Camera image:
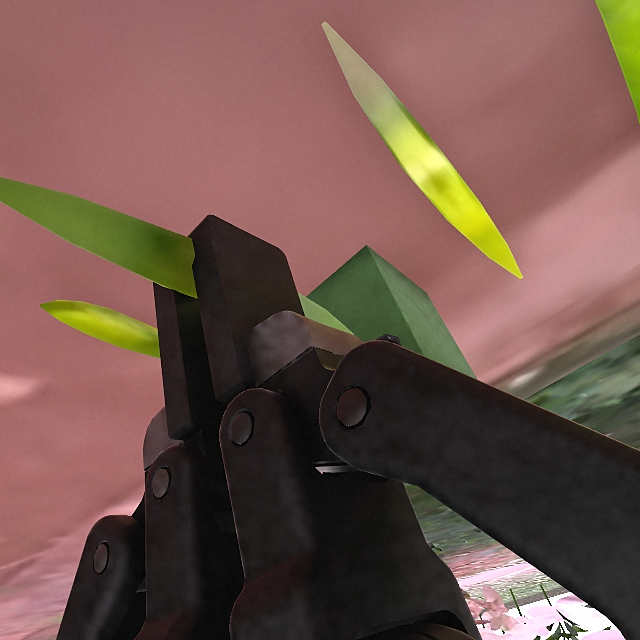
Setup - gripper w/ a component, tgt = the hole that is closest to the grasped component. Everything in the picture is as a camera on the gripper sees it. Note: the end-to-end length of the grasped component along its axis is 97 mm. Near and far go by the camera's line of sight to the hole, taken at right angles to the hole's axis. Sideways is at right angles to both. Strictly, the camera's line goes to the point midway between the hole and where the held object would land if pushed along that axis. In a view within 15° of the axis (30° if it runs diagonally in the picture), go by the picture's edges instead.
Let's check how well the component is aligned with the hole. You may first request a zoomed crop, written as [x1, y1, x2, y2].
[260, 250, 450, 440]
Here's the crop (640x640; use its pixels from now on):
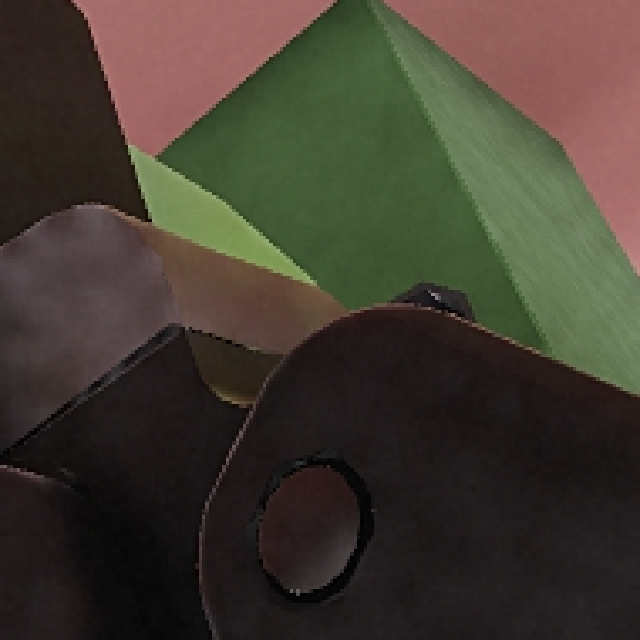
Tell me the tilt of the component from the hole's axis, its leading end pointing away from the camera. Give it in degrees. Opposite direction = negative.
5
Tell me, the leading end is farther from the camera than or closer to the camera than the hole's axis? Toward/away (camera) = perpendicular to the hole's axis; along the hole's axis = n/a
Closer
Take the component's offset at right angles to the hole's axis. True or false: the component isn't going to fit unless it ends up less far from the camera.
False
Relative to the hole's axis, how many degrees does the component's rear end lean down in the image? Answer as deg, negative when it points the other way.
4
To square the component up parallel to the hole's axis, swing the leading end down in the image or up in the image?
Down
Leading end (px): (313, 288)
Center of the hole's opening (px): (418, 347)
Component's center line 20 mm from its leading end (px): (163, 227)
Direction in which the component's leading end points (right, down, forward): [0.62, 0.26, 0.74]
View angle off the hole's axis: 39°
